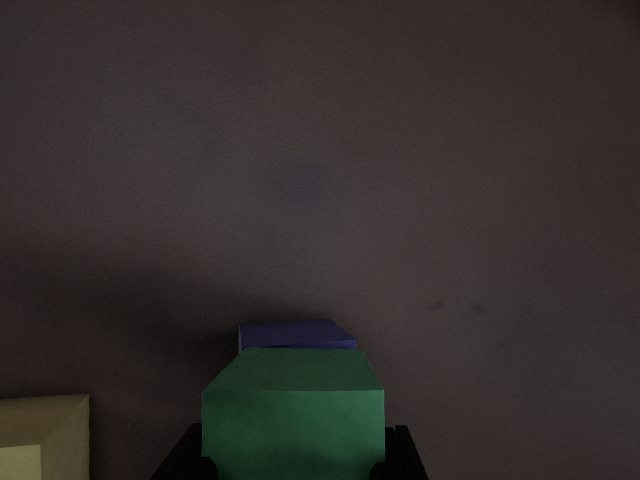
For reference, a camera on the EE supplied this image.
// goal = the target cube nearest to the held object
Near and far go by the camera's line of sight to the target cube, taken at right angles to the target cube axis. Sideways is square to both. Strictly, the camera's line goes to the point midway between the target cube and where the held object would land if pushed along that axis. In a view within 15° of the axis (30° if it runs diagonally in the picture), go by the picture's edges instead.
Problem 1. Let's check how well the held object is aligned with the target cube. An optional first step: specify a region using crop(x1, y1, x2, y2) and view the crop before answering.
crop(170, 250, 400, 480)
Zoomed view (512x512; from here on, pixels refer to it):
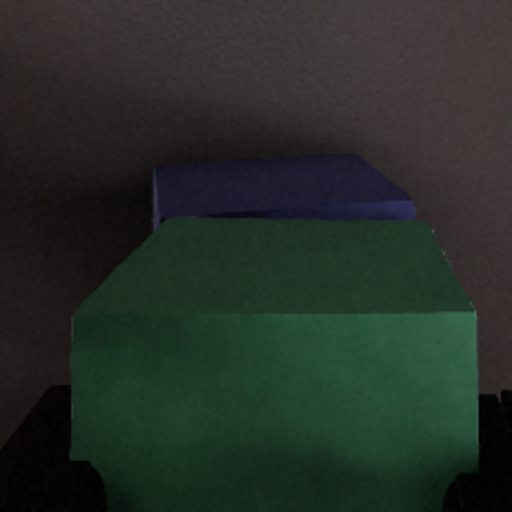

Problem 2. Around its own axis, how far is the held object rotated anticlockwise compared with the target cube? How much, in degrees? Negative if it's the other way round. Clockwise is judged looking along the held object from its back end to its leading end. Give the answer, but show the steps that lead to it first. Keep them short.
Across its leading end, its midline runs from [164, 353] to [430, 354]
Matched to the target cube, that would run from [164, 354] to [430, 353]
So it's rolled about 0°
Answer: 0

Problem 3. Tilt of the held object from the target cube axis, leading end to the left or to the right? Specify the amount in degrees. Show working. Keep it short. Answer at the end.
Leading end at [297, 354]
50 mm back along its center line: [280, 478]
If it were straight, that would be at [354, 483]
The difference has a component of 66.4 px to the left
At about 6.54 px/mm, that's 66.4 / 6.54 = 10.2 mm
Its back end leans asin(10.2 / 50) = 12° that way, so its leading end points to the right
Answer: right, 12°

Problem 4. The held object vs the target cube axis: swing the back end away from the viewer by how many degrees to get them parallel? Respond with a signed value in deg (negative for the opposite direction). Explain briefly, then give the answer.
Leading end at [297, 354]
50 mm back along its center line: [280, 478]
If it were straight, that would be at [354, 483]
The difference has a component of 35.6 px toward the viewer
At about 6.03 px/mm, that's 35.6 / 6.03 = 5.9 mm
Its back end leans asin(5.9 / 50) = 7° that way, so its leading end points away from the viewer
Answer: +7

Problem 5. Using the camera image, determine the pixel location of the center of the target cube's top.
[292, 339]

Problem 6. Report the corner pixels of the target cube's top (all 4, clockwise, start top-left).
[157, 214], [417, 198], [418, 456], [158, 490]

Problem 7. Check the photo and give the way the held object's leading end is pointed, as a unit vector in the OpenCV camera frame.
[0.01, 0.04, 1.00]

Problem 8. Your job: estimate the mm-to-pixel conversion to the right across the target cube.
4.5

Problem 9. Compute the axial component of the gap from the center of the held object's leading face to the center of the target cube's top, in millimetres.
9.2 mm

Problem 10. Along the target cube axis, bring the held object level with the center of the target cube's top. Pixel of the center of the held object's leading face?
[289, 337]

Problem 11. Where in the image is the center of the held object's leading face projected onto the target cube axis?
[299, 356]
